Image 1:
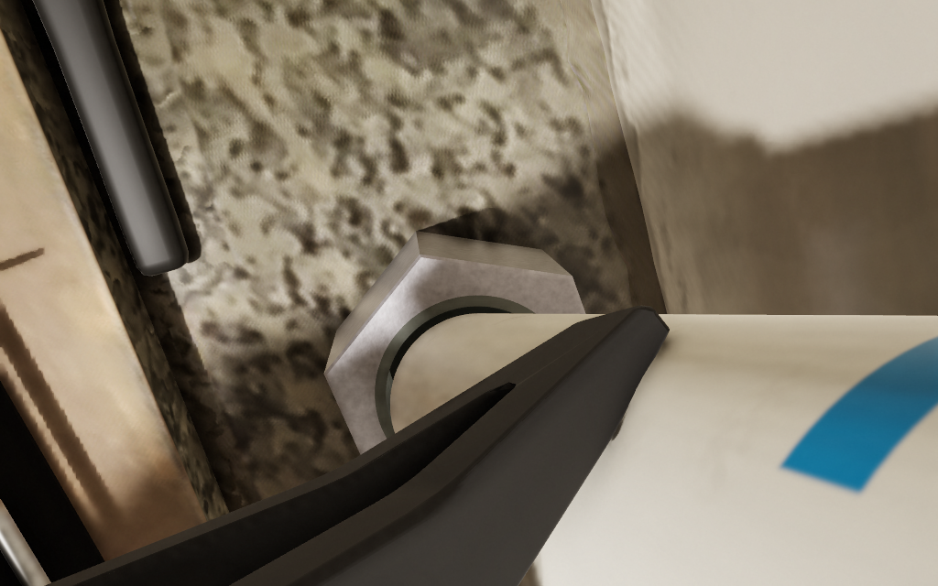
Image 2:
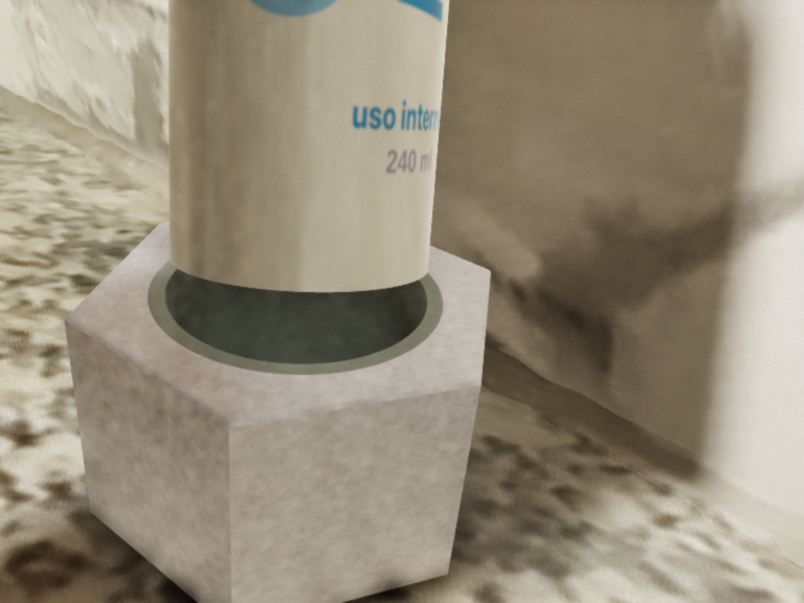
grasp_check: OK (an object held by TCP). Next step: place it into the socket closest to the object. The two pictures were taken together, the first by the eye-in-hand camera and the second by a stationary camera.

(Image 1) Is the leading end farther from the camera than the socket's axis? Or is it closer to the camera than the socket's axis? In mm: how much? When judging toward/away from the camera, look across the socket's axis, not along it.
0 mm
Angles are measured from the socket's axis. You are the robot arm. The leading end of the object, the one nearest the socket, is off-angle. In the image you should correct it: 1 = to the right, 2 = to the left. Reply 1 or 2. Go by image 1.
1
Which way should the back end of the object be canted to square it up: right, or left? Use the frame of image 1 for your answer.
It should be canted left.
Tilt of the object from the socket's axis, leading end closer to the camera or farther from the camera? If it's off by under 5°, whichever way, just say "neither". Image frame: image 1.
farther
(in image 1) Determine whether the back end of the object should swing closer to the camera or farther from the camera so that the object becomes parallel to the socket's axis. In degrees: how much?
11° farther
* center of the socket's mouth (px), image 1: (475, 393)
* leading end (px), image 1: (478, 401)
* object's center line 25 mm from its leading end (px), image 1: (501, 413)
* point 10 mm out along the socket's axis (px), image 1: (479, 405)
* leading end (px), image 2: (301, 260)
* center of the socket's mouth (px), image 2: (299, 290)
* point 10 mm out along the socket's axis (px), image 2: (300, 243)
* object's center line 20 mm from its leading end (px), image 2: (305, 152)
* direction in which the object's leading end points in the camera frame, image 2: [-0.07, 0.96, 0.25]
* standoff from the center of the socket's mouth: 7 mm
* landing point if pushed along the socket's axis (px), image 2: (300, 290)
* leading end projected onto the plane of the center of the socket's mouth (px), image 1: (476, 393)
